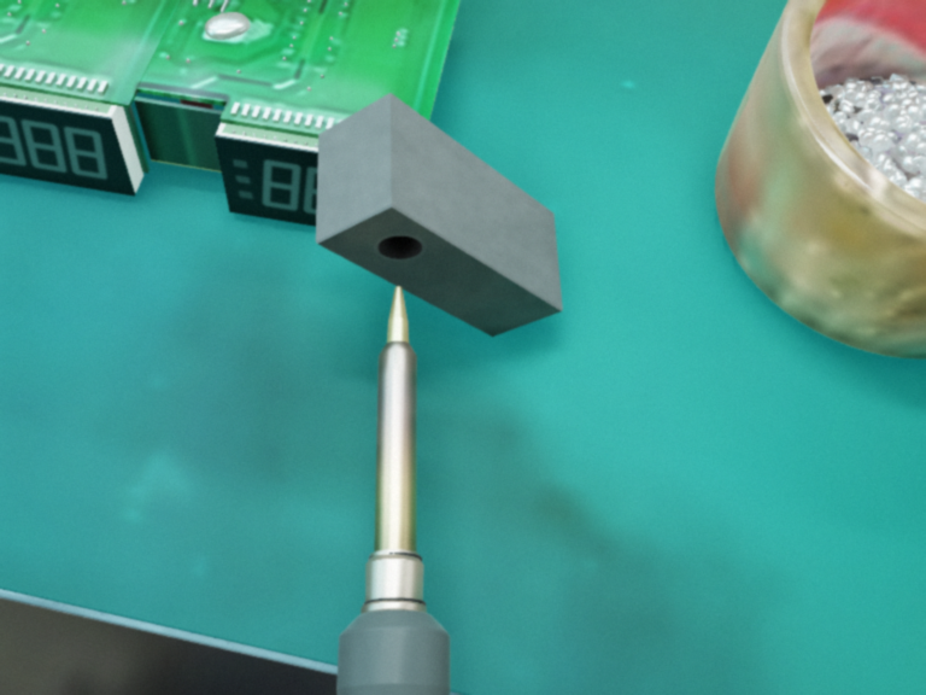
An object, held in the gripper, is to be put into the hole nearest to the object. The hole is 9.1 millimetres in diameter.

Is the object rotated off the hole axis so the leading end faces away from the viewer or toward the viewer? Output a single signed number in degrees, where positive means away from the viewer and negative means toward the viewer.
0
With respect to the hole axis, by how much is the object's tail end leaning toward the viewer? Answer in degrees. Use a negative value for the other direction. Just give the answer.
0
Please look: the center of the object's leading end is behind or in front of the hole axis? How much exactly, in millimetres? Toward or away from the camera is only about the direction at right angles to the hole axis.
4.9 mm behind
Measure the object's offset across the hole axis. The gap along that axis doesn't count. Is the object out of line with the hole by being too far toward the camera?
No
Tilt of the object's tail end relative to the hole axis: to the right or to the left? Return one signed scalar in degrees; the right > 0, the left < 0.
-1
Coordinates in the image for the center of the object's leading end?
(398, 286)
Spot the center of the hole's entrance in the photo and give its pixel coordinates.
(400, 247)
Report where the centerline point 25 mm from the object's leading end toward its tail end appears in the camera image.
(397, 398)
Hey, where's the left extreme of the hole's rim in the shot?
(377, 247)
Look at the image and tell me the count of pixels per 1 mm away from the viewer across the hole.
2.5
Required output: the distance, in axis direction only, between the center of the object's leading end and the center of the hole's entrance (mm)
6.2
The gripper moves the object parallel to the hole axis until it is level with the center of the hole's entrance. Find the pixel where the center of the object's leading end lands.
(398, 259)
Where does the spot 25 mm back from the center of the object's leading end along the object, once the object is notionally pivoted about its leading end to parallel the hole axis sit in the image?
(399, 398)
